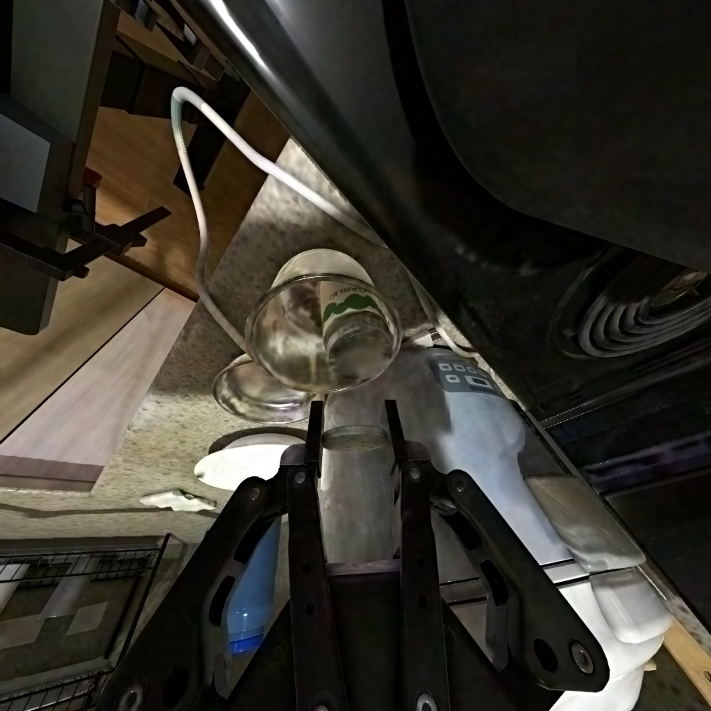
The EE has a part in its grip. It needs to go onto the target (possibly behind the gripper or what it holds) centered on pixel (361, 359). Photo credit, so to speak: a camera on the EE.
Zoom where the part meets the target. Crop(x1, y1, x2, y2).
crop(270, 310, 470, 510)
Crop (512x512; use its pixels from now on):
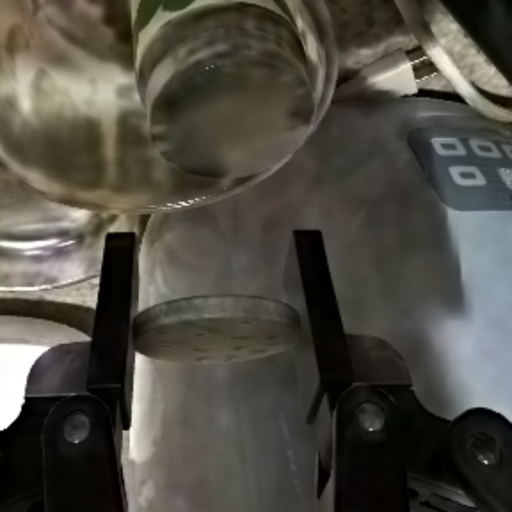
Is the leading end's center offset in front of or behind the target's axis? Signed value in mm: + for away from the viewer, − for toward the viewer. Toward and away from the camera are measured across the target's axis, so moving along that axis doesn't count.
27.0
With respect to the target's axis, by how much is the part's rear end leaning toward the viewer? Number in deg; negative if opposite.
-9
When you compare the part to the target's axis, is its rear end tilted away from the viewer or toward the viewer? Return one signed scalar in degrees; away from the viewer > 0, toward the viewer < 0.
9
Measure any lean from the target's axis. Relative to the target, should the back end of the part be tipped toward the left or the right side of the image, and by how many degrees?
Toward the right side, 5 degrees
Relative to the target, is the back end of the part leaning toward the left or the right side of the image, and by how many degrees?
Toward the left side, 5 degrees
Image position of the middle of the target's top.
(233, 127)
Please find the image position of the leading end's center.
(215, 320)
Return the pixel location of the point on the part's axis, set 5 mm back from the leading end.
(216, 343)
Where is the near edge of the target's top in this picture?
(225, 61)
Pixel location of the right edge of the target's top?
(316, 113)
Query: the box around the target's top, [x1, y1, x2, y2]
[149, 60, 316, 180]
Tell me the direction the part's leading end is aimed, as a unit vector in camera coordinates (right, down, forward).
[-0.05, -0.80, 0.59]
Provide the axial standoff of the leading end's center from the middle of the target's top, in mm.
34.5 mm
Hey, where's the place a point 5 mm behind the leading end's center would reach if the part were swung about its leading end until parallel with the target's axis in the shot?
(218, 342)
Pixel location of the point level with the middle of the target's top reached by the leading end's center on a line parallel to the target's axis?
(199, 201)
